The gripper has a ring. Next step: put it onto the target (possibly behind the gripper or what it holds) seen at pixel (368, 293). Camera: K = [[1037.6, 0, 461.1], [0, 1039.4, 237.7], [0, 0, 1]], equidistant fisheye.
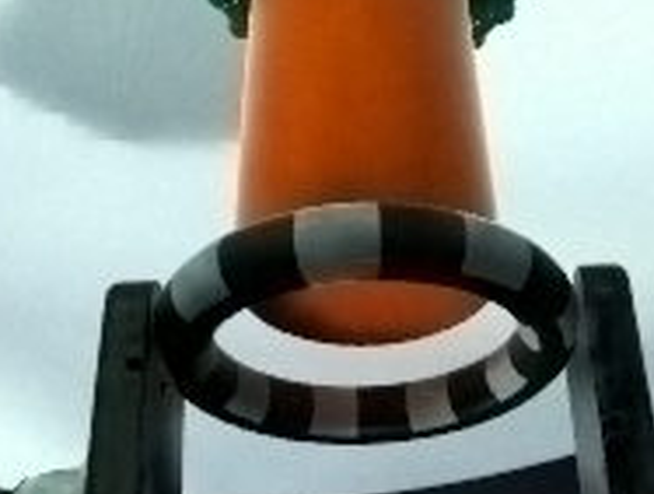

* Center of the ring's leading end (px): (364, 311)
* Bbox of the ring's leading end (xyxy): [162, 193, 565, 396]
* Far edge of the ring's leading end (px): (368, 395)
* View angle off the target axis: 60°
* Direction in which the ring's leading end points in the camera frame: [-0.09, -0.84, 0.54]
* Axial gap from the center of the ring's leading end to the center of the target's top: 4.6 mm
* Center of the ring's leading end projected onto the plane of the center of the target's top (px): (363, 283)
